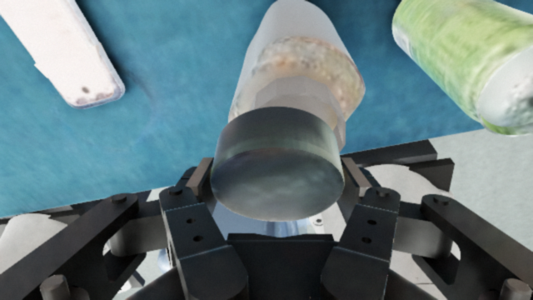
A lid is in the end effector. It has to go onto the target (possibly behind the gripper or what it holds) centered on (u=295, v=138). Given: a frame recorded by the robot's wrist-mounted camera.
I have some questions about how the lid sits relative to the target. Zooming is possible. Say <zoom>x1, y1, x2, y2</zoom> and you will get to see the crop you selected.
<zoom>180, 50, 390, 260</zoom>
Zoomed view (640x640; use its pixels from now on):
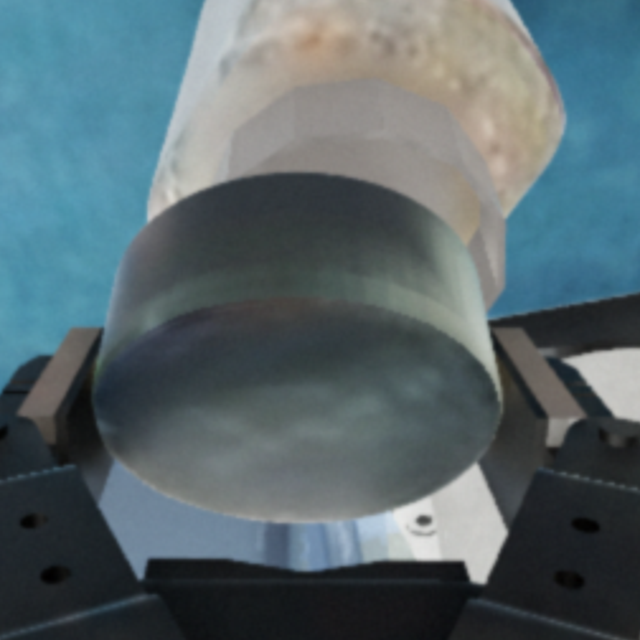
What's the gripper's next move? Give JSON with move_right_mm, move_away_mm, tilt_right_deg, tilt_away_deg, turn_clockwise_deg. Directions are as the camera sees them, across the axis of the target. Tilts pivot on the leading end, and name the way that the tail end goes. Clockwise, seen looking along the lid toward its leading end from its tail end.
{"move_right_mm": 10.0, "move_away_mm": 0.7, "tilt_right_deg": 0, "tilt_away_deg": -12, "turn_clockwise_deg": 0}
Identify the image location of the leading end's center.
x=295, y=308
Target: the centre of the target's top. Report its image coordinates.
x=352, y=270
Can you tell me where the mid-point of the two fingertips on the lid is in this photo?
x=295, y=385
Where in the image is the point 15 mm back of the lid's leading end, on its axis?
x=296, y=381
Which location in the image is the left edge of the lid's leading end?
x=116, y=314
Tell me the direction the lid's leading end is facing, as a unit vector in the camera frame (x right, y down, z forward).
[0.02, -0.76, 0.65]
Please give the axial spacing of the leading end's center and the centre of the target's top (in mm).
12 mm
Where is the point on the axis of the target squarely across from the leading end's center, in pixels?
x=355, y=310
